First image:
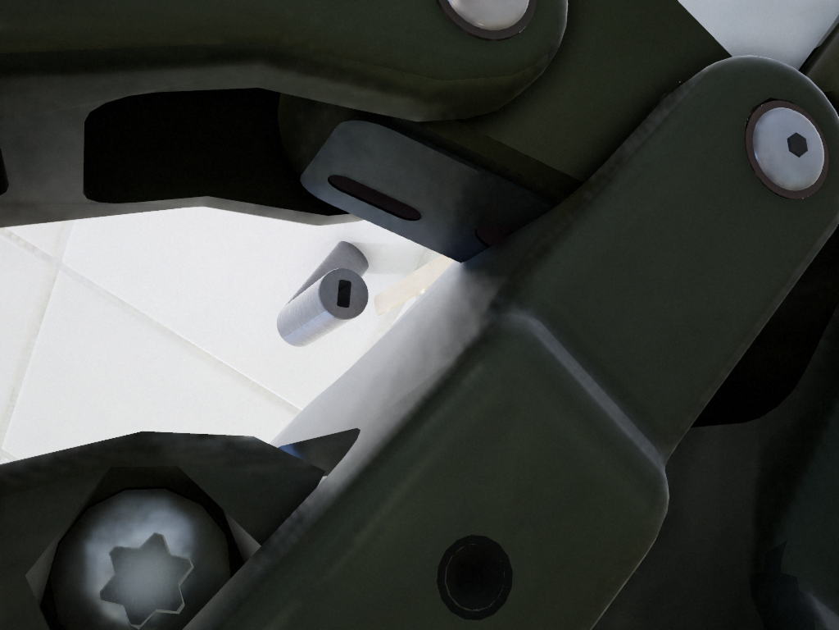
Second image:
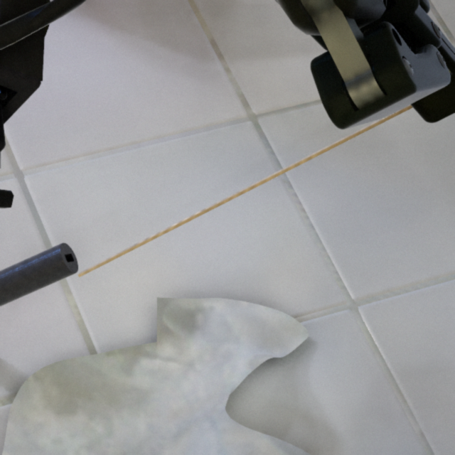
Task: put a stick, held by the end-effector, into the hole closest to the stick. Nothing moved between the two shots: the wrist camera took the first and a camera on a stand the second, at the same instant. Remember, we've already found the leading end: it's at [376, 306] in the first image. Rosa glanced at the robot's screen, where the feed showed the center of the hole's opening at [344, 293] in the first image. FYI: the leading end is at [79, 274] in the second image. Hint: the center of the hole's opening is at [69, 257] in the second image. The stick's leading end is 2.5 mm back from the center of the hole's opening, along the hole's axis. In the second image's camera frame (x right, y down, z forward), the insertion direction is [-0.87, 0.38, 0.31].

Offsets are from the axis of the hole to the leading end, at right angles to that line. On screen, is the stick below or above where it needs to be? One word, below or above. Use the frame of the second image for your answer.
below
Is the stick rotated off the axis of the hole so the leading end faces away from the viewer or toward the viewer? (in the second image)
Away
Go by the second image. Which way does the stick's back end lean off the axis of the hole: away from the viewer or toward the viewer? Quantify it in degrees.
Toward, 2°
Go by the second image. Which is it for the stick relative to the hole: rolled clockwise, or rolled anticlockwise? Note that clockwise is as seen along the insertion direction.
Anticlockwise
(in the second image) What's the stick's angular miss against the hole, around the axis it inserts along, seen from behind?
13 degrees counterclockwise
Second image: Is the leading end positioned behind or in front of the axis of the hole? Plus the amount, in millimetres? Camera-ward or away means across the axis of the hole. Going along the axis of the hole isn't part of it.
In front, 3.1 mm
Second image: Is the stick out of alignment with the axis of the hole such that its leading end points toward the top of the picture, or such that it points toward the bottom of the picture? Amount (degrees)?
Down, 3°
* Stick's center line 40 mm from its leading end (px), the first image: [438, 269]
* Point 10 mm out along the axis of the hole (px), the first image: [358, 284]
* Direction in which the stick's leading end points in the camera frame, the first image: [-0.35, 0.17, 0.92]
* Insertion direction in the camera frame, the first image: [-0.39, 0.20, 0.90]
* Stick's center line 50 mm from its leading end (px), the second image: [190, 218]
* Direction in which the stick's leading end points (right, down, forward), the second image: [-0.84, 0.42, 0.34]
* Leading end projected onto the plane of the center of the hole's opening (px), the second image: [74, 277]
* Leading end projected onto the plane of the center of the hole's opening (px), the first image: [373, 308]
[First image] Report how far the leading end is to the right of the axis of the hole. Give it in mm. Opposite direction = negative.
7.4
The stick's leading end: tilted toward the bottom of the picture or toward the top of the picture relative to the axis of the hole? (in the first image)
Up
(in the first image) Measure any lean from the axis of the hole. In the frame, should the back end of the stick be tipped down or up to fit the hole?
up
